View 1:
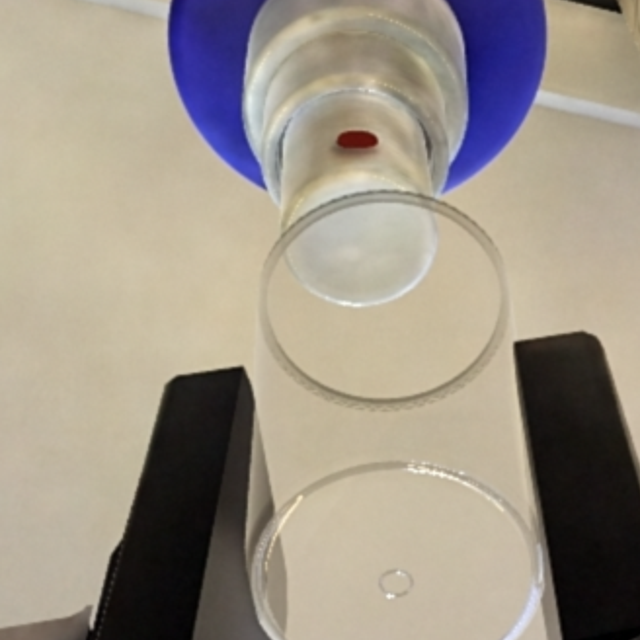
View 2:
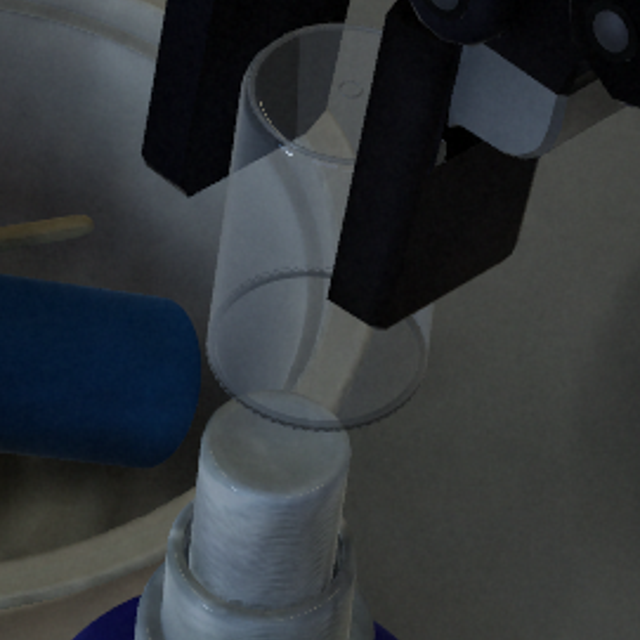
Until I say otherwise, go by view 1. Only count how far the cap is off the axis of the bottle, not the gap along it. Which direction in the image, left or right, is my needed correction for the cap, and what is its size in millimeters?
Left, 2.3 mm
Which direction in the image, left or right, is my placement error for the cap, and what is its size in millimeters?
Right, 2.3 mm
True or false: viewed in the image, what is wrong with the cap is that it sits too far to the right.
True
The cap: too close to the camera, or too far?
Too close
